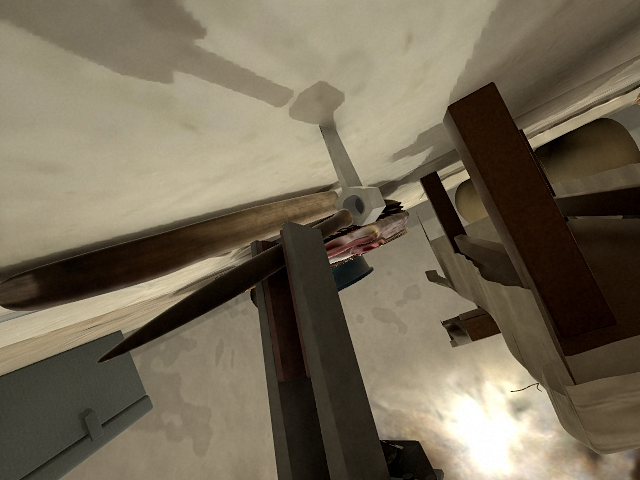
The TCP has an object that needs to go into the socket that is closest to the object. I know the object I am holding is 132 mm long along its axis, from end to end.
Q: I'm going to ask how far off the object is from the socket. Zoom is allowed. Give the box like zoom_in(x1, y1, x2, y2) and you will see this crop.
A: zoom_in(290, 150, 390, 250)
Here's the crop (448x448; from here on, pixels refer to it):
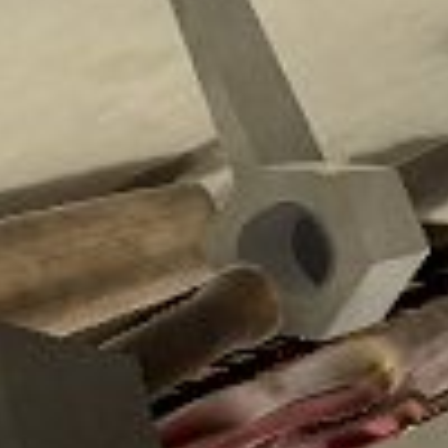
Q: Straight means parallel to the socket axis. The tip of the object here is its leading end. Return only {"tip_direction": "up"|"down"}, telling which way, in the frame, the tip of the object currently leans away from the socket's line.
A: {"tip_direction": "up"}
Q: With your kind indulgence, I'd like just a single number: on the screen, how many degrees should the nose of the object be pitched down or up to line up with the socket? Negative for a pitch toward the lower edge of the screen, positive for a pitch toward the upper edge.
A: -7°
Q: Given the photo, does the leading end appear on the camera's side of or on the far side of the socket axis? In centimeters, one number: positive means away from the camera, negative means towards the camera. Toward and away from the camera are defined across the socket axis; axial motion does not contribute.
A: +0.32
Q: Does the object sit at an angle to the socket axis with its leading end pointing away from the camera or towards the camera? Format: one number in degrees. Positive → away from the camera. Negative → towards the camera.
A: +2
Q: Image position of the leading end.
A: (246, 303)
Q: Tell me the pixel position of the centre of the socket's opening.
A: (283, 253)
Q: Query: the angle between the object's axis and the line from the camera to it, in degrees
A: 27
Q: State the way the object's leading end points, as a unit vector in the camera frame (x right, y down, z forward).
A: [0.47, -0.30, 0.83]
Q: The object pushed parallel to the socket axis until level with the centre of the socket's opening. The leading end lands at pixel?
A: (271, 297)
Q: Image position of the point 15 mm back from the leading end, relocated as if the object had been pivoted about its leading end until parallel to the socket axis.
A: (192, 317)
